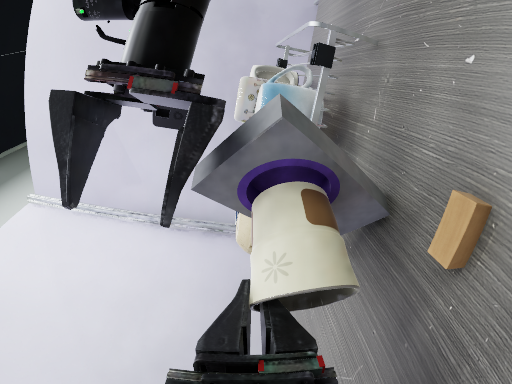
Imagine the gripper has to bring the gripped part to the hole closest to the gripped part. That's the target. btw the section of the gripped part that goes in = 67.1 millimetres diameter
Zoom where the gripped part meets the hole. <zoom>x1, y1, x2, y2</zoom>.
<zoom>150, 110, 390, 350</zoom>
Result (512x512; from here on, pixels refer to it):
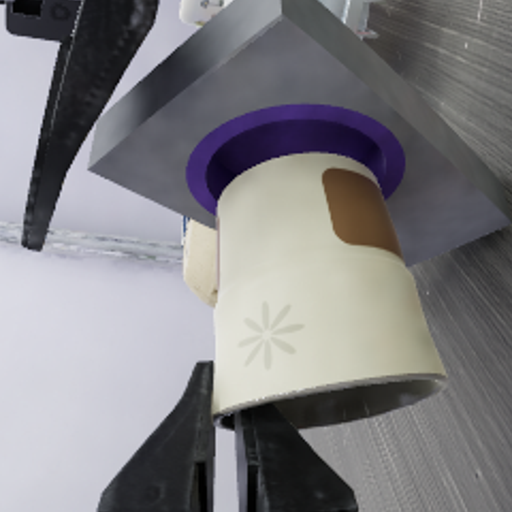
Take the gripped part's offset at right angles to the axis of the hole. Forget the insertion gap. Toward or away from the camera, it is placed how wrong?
Too far away from the camera
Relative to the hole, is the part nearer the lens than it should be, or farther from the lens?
Farther
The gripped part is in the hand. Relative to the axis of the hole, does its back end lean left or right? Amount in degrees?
right, 4°
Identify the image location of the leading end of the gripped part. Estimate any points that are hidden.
(299, 200)
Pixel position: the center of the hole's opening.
(296, 178)
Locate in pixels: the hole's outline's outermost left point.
(206, 185)
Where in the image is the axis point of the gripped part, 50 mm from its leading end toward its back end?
(316, 318)
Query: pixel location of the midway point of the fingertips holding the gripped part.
(226, 393)
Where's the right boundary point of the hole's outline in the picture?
(385, 171)
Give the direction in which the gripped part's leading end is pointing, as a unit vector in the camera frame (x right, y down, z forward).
[-0.06, -0.80, 0.60]
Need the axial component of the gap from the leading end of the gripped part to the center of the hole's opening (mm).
5.9 mm
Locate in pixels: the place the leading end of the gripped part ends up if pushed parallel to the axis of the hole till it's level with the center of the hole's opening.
(298, 187)
